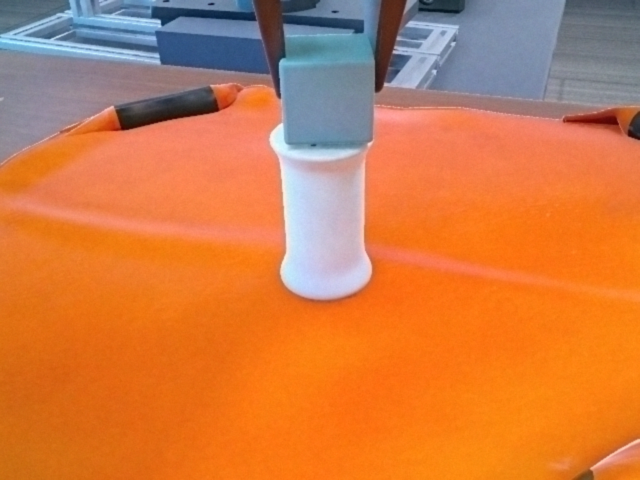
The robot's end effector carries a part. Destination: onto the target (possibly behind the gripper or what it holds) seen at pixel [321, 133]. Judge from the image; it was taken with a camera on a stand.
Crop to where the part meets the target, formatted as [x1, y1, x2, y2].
[200, 0, 440, 240]
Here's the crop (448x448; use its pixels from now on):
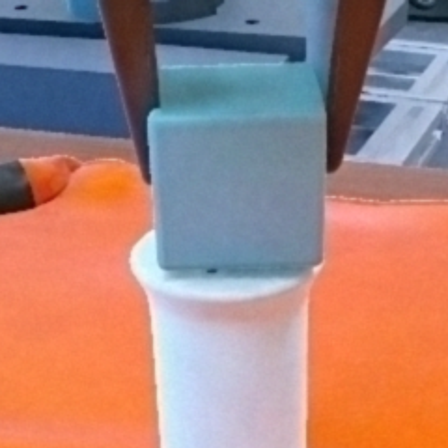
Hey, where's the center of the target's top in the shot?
(227, 248)
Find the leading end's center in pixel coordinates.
(240, 237)
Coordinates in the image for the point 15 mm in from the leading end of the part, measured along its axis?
(237, 141)
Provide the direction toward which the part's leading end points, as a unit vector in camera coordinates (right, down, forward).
[0.03, 0.82, 0.56]
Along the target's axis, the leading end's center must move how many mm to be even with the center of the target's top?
1.1 mm
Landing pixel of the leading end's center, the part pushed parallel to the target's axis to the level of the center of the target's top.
(240, 244)
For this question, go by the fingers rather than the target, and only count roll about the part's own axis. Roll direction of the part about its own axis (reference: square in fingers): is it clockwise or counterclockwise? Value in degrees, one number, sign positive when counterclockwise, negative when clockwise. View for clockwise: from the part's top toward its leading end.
-5
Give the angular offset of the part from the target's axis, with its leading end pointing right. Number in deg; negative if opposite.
0
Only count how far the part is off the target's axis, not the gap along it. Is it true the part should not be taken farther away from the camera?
Yes
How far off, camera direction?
1.4 mm too far from the camera.
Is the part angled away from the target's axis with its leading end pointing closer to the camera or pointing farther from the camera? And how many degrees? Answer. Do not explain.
0°
